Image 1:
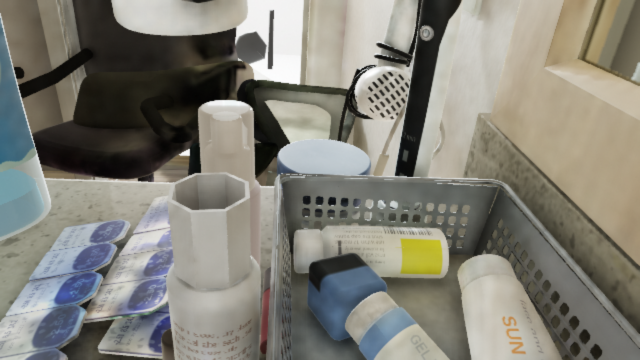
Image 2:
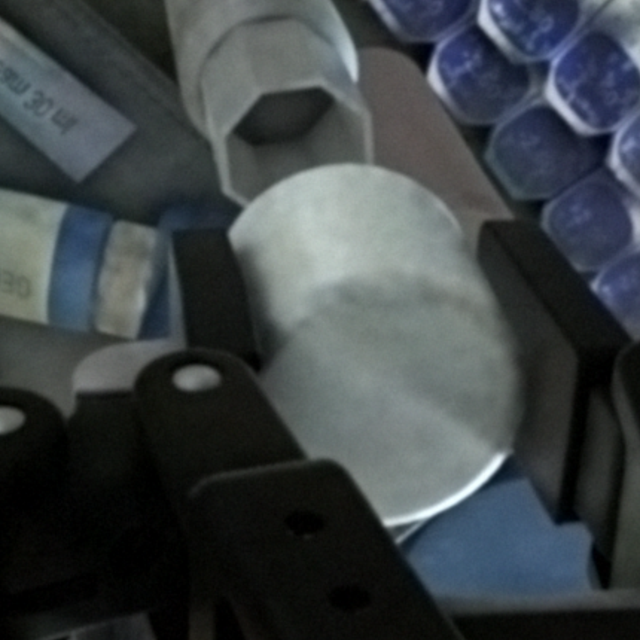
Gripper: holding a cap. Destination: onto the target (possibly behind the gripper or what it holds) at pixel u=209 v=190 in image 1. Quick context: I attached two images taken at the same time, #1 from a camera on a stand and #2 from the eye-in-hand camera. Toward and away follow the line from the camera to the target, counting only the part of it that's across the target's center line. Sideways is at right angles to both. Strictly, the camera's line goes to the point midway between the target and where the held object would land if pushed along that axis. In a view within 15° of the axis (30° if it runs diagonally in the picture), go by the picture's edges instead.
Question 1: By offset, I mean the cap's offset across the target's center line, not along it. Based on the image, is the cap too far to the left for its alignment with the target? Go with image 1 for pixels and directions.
Yes
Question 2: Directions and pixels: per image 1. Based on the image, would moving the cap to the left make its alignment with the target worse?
Yes
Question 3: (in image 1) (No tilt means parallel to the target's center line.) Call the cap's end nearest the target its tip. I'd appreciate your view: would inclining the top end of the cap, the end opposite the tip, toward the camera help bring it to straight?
No
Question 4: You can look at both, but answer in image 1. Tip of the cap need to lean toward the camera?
Yes
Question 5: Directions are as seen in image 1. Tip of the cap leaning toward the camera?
No
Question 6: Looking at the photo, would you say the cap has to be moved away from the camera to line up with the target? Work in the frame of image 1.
Yes
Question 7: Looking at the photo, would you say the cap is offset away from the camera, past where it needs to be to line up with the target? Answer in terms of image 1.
No
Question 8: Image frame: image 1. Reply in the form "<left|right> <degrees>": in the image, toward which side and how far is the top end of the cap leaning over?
left 3
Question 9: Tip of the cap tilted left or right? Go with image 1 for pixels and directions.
Right
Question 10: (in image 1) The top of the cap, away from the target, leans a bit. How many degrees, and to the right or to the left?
3° to the left
